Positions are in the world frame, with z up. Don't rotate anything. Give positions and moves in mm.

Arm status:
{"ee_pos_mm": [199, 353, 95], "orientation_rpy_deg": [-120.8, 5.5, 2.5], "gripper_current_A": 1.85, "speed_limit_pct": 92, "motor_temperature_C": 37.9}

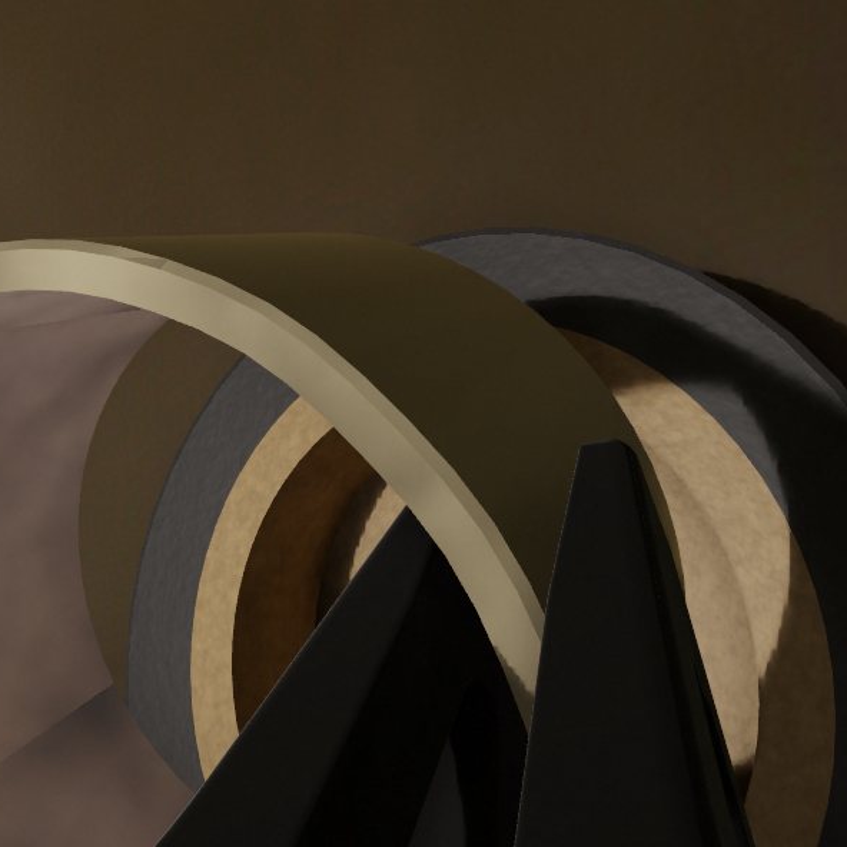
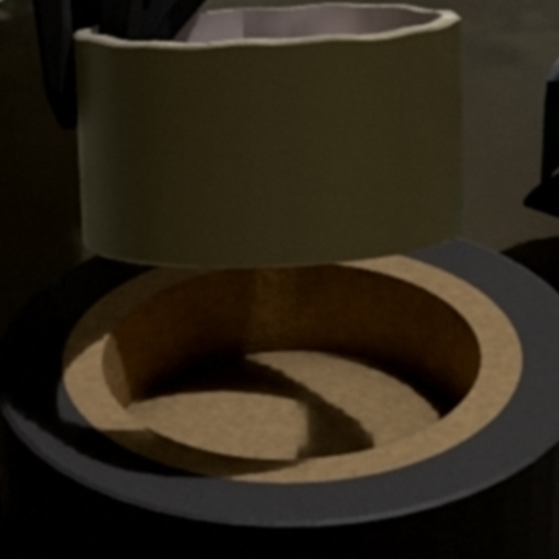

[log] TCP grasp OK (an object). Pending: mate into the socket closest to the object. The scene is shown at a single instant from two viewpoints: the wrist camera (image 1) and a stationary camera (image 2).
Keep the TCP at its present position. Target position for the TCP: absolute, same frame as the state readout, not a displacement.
[199, 353, 95]
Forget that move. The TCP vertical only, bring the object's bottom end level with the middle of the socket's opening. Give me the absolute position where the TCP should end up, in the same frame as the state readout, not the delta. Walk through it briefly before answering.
Now at [199, 353, 95]
Move by [0, 0, -38]
x: 199 + 0 = 199
y: 353 + 0 = 353
z: 95 - 38 = 57
Final answer: [199, 353, 57]
